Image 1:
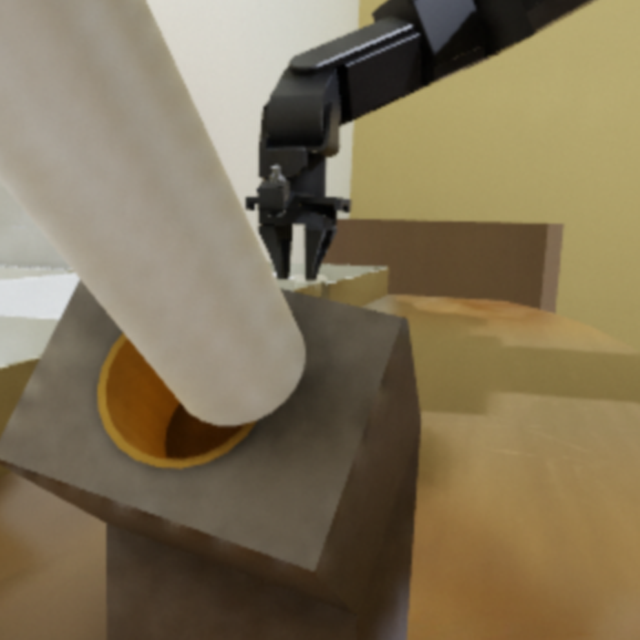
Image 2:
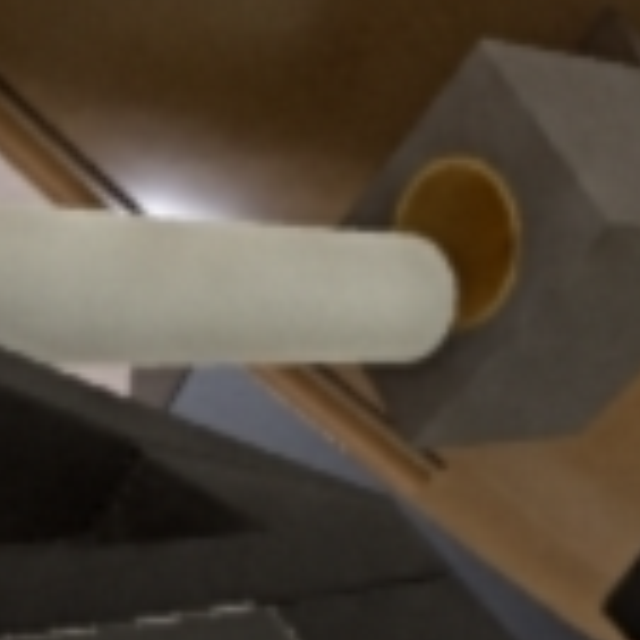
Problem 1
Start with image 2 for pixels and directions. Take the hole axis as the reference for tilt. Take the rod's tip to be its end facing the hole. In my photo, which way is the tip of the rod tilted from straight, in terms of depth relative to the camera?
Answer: Away from the camera
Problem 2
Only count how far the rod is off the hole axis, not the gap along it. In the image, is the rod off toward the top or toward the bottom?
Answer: Bottom
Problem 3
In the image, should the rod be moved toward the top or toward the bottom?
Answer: Top
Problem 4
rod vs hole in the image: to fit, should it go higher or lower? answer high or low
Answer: high
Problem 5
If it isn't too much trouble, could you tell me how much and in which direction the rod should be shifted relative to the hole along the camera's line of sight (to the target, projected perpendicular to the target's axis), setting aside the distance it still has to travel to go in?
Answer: 4 mm toward the camera
